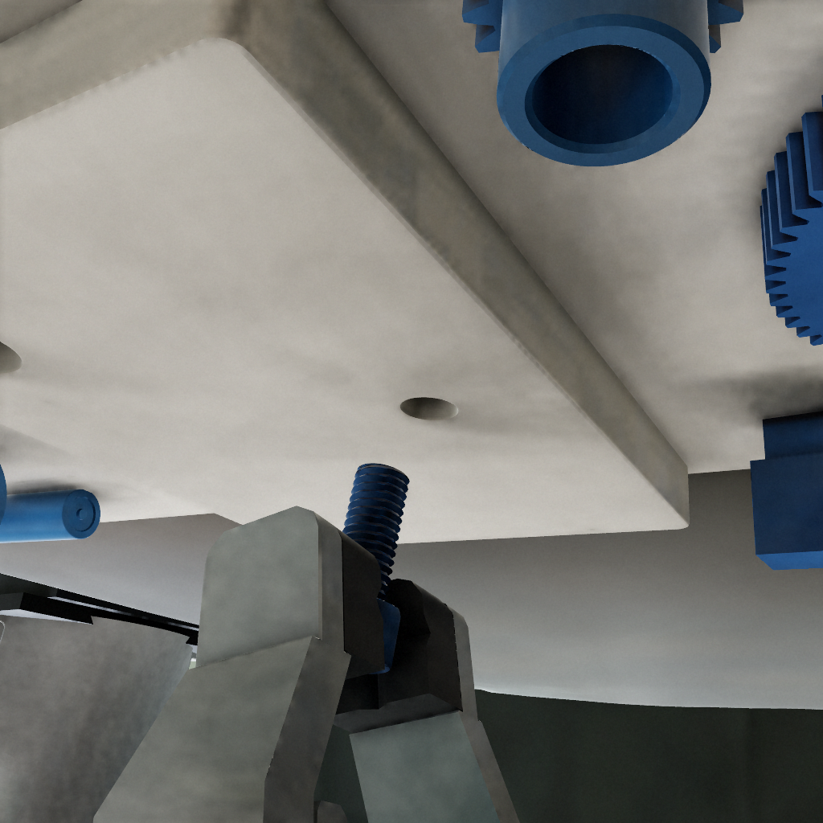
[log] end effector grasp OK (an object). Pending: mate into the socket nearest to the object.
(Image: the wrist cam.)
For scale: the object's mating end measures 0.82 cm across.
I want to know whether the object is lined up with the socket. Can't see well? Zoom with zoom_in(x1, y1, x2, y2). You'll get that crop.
zoom_in(240, 330, 530, 620)
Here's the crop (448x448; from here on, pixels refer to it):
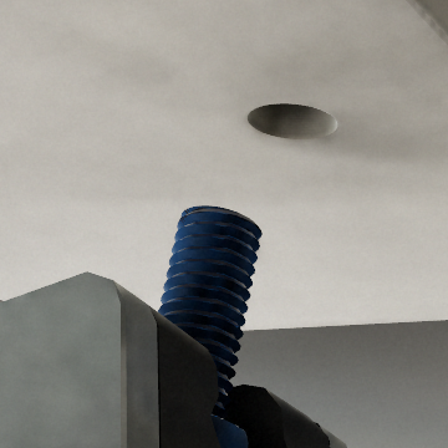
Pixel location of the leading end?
(221, 222)
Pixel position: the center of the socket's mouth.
(292, 123)
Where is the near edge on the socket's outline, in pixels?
(294, 106)
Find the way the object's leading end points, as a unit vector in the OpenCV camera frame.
[0.17, -0.86, 0.47]
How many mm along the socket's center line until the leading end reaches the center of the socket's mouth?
12.9 mm
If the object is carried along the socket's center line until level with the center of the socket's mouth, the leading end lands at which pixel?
(234, 100)
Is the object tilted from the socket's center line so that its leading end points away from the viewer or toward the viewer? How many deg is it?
away, 6°
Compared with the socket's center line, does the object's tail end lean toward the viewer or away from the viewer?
toward
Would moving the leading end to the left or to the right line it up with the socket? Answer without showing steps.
right
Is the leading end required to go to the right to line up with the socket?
yes
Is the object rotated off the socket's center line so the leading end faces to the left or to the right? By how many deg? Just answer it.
right, 5°
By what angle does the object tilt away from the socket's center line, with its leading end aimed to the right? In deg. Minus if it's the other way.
5
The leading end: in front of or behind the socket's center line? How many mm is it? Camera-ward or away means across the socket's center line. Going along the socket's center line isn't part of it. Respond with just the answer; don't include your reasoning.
in front, 4.5 mm
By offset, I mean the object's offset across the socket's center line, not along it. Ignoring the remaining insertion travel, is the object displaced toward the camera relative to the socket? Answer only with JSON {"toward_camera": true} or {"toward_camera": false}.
{"toward_camera": true}
